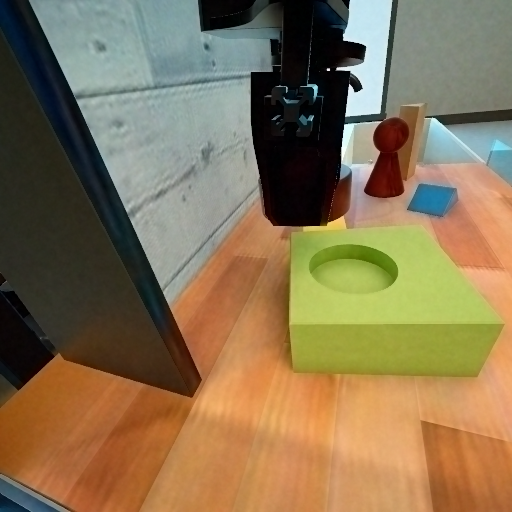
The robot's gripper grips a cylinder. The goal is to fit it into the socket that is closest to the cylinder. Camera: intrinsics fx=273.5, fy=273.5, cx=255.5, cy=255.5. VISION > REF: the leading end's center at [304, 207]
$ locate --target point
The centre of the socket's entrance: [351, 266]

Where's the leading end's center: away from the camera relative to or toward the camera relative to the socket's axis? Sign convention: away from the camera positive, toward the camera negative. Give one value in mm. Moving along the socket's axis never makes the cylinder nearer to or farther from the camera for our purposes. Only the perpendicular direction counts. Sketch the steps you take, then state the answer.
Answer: Leading end at [304, 207], socket at [351, 266]
Gap along the axis ≈ 30.2 mm
Pushed straight in, it lands at [306, 260]
Its miss has a component of 4.8 px away from the camera
Scale that way ≈ 1.11 px/mm
Offset = 4.8 / 1.11 = 4.3 mm
Answer: 4.3
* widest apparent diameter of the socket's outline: 90 px
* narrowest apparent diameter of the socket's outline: 49 px
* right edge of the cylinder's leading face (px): [350, 206]
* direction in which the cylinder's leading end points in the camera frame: [0.14, 0.83, 0.54]
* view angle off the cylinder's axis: 66°
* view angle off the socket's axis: 55°
